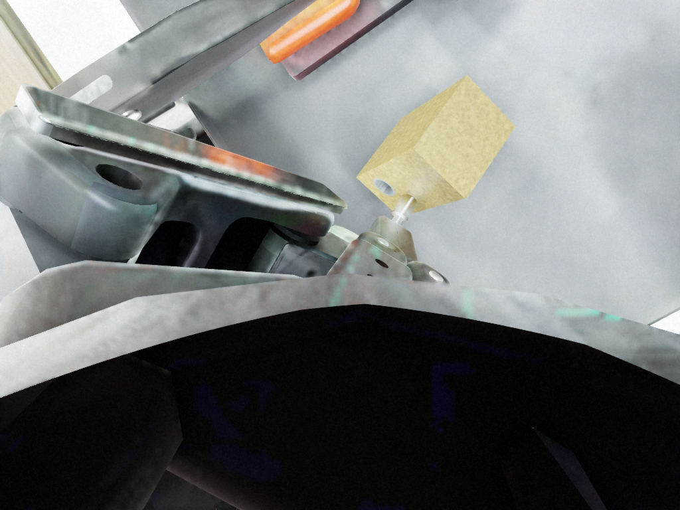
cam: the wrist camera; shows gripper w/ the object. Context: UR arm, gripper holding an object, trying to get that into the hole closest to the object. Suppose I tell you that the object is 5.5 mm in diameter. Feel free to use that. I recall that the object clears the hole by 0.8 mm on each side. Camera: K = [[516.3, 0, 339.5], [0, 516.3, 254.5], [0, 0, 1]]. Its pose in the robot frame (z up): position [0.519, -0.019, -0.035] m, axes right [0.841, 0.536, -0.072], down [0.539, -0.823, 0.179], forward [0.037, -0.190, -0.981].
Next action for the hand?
Tilt the object's back end 4° left, pivoting on its leading end. Shift the object 9.1 mm left and 6.1 mm away from the camera. Then guide it straight in.
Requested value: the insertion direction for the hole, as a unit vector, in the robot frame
[0.07, 0.89, -0.45]
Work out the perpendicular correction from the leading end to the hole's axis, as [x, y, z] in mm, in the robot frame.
[-8.9, -2.4, -6.0]
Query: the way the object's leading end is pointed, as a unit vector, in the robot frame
[0.01, 0.90, -0.45]
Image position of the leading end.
[410, 198]
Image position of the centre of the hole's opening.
[384, 187]
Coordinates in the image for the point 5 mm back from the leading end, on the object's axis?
[402, 211]
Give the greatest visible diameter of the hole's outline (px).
21 px
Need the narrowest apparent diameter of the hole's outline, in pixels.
9 px
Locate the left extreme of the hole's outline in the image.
[375, 180]
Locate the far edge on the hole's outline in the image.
[381, 191]
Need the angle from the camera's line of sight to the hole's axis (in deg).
65°
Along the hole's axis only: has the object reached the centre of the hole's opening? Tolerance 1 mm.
yes
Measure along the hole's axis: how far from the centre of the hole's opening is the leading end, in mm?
0.8 mm
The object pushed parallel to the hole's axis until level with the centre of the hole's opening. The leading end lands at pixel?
[411, 197]
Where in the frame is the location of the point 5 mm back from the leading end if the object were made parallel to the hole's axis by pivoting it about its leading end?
[401, 210]
